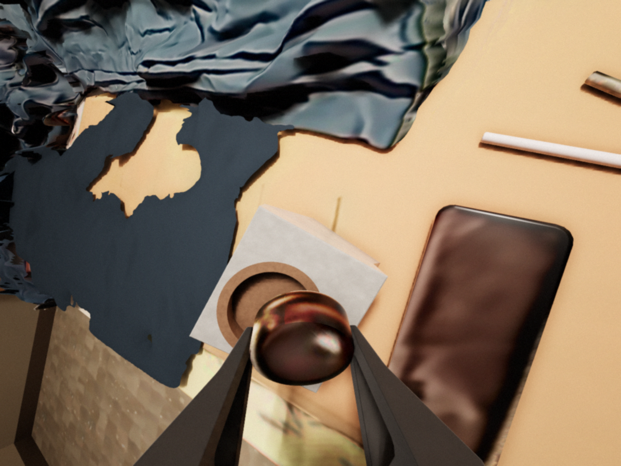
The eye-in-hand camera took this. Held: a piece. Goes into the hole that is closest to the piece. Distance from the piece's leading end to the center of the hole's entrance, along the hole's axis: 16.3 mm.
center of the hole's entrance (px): x=270, y=313
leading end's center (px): x=301, y=324
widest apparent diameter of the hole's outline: 86 px
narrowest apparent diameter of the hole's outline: 80 px
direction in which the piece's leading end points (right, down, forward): [-0.05, -0.50, 0.87]
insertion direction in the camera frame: [-0.07, -0.15, 0.99]
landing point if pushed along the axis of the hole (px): x=300, y=311
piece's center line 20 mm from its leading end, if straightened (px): x=303, y=345
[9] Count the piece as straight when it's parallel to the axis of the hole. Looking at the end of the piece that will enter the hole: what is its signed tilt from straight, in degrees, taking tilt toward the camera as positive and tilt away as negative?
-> 21°
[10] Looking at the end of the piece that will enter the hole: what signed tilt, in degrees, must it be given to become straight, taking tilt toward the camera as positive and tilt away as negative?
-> -21°
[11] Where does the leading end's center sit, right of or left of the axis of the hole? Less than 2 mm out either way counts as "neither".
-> right
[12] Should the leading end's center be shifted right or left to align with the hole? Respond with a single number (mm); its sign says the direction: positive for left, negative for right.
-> 19.0
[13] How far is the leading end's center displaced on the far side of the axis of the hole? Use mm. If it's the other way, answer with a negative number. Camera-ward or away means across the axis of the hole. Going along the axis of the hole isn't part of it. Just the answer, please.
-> -1.9
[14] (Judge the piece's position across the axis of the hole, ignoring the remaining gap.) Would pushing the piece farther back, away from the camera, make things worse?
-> No
